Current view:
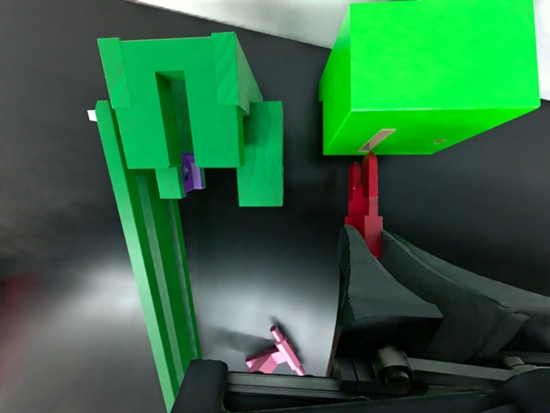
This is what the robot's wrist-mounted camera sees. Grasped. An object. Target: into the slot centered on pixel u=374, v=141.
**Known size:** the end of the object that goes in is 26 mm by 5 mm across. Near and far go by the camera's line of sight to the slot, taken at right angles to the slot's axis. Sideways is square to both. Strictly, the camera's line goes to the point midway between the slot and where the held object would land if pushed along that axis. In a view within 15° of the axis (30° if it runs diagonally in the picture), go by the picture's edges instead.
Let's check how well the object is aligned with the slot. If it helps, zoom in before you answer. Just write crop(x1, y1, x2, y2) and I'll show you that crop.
crop(280, 80, 460, 260)
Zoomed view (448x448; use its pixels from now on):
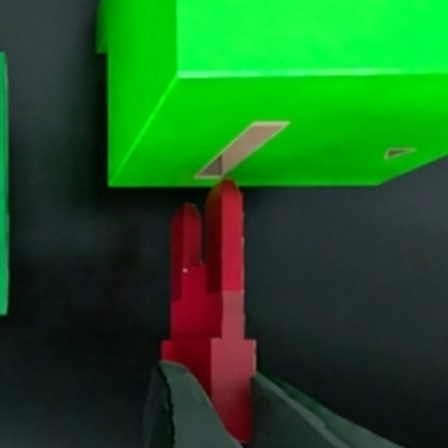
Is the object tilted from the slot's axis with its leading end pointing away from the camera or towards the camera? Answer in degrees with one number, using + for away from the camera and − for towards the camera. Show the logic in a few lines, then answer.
If it were straight, the object would be seen about 74° from end-on
It's seen about 73° from end-on
Its back end leans 74 - 73 = 1° towards the camera, so its leading end points away from the camera
Answer: 1
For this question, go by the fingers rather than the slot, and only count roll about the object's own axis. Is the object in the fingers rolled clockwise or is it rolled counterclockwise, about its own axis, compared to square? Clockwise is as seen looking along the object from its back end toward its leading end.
clockwise
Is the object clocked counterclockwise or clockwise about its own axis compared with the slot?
clockwise
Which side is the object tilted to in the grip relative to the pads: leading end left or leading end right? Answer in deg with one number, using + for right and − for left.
0
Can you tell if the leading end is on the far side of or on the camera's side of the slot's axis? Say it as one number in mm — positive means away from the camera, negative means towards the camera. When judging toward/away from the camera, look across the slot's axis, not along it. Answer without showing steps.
17.2
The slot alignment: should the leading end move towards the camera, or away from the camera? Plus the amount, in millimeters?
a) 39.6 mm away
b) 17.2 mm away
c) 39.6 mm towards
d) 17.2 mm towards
d
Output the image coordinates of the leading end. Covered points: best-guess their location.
(202, 194)
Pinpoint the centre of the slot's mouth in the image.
(234, 153)
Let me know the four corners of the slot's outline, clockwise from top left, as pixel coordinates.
(196, 175), (252, 125), (284, 125), (221, 175)
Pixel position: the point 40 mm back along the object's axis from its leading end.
(203, 356)
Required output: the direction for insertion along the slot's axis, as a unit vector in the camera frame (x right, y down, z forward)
[0.01, -1.00, 0.06]
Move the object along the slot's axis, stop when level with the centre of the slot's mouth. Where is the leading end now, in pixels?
(202, 182)
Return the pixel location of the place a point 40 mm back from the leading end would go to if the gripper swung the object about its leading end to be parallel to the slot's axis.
(205, 356)
